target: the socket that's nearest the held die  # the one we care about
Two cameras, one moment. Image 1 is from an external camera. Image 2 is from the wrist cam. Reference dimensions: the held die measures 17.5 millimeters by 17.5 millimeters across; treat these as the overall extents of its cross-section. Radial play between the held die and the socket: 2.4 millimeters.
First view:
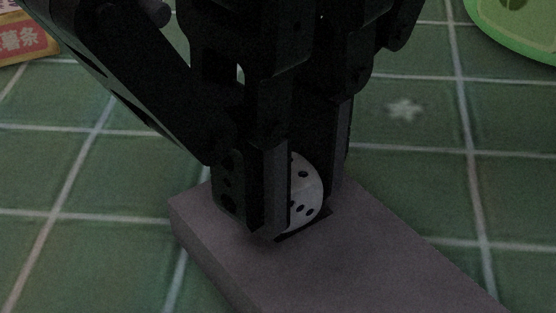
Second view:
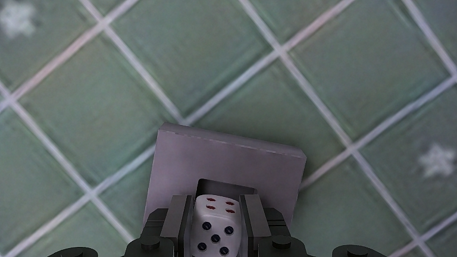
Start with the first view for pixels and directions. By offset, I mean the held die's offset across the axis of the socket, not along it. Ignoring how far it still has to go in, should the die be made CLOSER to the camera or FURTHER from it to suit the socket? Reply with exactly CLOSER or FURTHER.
FURTHER
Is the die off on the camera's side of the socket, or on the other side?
the camera's side
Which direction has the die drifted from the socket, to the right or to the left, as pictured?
It has drifted to the left.
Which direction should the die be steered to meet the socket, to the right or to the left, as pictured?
It should be steered to the right.
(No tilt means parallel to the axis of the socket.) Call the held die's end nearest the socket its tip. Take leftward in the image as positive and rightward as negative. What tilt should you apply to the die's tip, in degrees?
-2.7°
